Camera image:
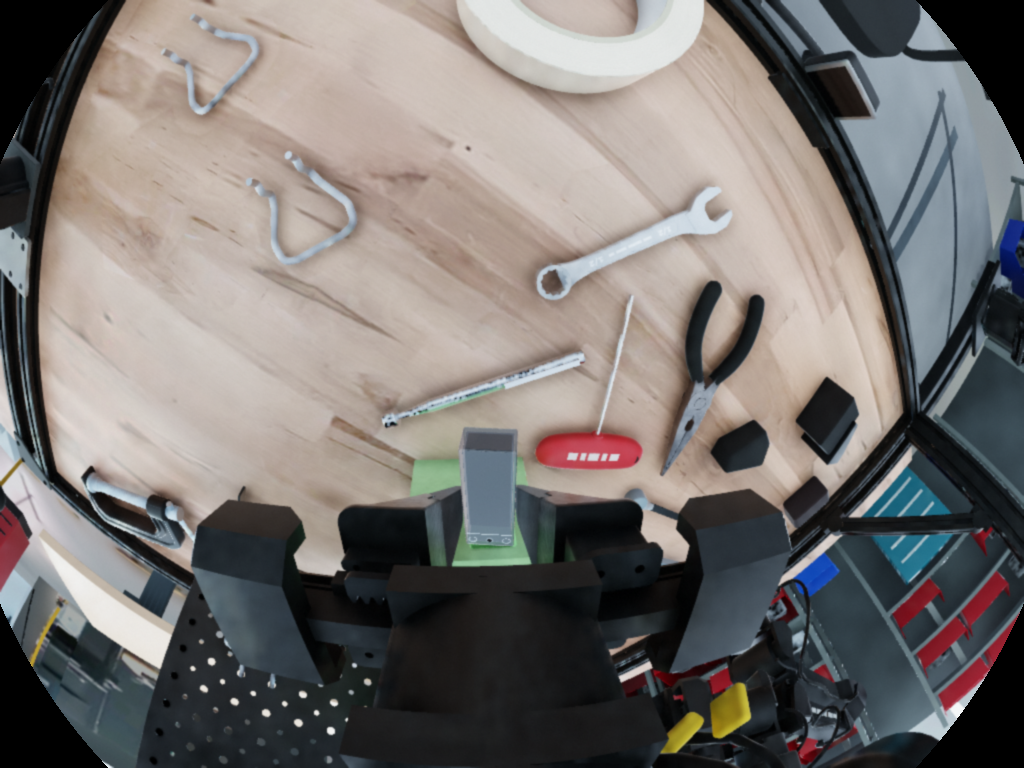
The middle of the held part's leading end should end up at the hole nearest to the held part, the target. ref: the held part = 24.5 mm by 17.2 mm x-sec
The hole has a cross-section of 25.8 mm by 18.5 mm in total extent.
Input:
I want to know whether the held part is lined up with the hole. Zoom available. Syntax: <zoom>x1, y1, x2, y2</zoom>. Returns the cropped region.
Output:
<zoom>390, 440, 590, 640</zoom>
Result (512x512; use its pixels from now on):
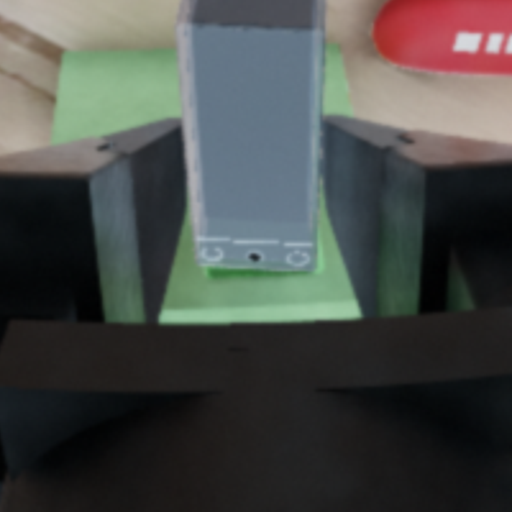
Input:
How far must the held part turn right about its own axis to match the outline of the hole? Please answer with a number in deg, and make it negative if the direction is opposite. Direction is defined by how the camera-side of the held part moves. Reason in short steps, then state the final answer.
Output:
Across its leading end, its midline runs from [199, 236] to [317, 242]
Matched to the hole, that would run from [199, 242] to [317, 236]
So it's rolled about 8° left
Answer: 8
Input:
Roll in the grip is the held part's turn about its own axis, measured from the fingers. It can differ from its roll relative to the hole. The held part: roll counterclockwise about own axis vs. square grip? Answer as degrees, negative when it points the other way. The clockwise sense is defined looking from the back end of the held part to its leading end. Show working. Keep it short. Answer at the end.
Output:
Across its leading end, its midline runs from [199, 236] to [317, 242]
Square in the fingers, that would run from [199, 240] to [317, 237]
So it's rolled about 6° clockwise
Answer: -6
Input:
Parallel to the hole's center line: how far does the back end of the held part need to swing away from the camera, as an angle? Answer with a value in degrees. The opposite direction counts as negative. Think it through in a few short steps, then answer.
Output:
If it were straight, the held part would be seen about 39° from end-on
It's seen about 39° from end-on
Its back end leans 39 - 39 = 0°
Answer: 0
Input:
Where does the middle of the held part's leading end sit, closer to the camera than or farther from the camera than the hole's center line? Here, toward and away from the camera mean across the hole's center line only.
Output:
Closer
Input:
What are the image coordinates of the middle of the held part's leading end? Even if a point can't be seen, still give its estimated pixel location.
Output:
[258, 239]
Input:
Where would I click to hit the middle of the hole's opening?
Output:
[261, 242]
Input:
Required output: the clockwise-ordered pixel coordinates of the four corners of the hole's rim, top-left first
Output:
[202, 213], [315, 208], [325, 272], [204, 278]
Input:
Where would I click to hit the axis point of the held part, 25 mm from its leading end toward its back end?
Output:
[256, 158]
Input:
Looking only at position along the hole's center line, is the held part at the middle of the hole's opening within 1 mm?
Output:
No
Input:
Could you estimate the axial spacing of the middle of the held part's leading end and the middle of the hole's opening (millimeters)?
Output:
10.5
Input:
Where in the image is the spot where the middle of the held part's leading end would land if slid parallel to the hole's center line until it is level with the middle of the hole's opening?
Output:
[258, 269]
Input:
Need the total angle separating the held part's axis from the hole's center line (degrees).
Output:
1
